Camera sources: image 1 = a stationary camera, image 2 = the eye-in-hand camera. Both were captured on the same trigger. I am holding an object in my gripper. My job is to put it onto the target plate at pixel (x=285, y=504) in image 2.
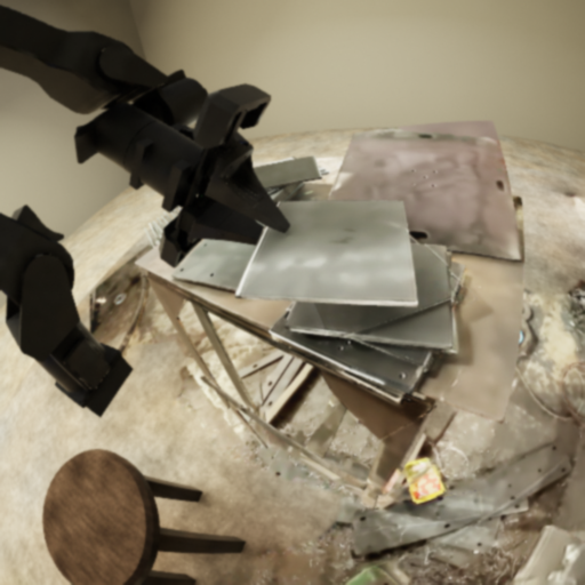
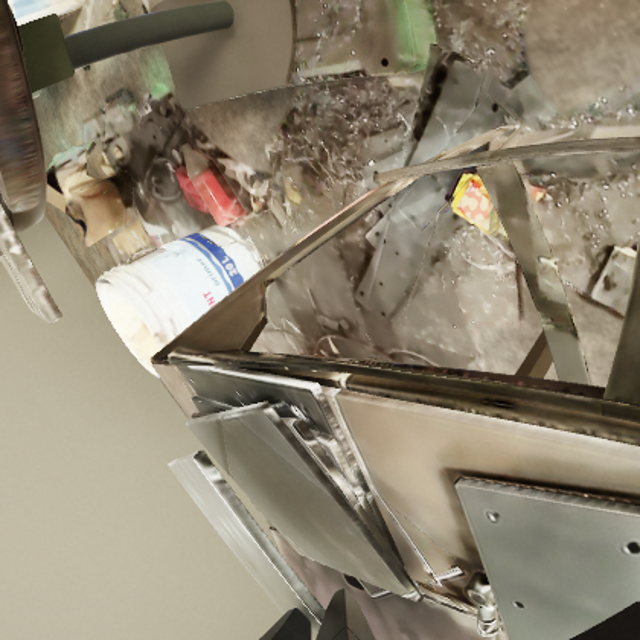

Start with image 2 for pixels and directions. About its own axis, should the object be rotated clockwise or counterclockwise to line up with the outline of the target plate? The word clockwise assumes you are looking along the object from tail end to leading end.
Clockwise

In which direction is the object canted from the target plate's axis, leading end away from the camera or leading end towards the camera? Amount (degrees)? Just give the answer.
Towards, 1.9°

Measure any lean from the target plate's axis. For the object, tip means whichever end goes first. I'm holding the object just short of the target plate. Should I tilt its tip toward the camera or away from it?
Away from the camera.

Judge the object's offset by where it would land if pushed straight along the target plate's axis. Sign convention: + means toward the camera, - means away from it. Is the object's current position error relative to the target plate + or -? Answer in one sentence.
The error is +.

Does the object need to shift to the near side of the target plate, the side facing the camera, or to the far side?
far

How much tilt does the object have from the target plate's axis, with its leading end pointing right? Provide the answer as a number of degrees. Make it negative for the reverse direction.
6.8

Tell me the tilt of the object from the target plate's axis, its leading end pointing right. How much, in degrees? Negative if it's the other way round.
6.8

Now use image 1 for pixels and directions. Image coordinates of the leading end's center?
(332, 243)

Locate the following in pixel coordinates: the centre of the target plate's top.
(377, 280)

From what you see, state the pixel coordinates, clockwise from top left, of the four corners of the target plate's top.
(325, 239), (446, 244), (454, 346), (283, 327)

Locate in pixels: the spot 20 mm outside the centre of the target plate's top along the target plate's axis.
(377, 261)

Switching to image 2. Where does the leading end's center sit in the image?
(265, 565)

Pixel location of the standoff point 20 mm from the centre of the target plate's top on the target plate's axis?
(260, 529)

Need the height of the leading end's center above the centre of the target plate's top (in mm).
37 mm

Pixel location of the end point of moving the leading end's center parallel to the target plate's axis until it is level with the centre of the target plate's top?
(317, 510)

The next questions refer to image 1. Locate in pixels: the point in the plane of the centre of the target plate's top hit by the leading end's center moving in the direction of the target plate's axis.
(337, 278)

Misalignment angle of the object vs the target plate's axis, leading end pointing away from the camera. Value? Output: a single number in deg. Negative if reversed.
6.3
